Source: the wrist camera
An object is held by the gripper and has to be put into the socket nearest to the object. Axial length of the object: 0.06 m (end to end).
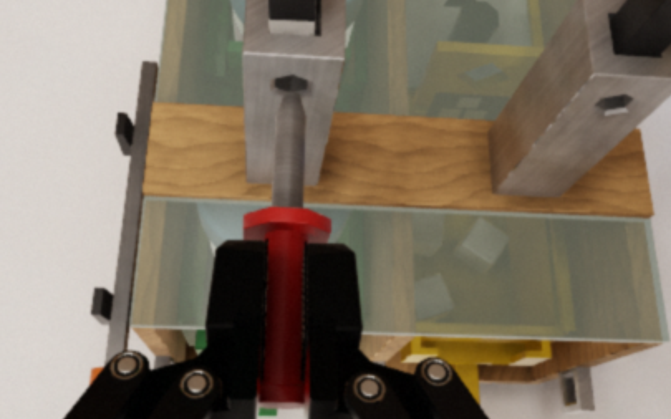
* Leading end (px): (291, 94)
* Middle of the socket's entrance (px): (291, 86)
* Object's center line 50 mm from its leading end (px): (281, 346)
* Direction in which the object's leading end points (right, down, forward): [0.02, -0.92, 0.38]
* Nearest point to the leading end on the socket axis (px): (290, 105)
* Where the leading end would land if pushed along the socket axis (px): (292, 75)
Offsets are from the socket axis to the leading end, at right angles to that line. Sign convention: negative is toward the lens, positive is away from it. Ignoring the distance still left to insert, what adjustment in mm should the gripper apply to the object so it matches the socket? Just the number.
5
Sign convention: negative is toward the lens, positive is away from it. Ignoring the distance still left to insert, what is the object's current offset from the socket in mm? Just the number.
-5
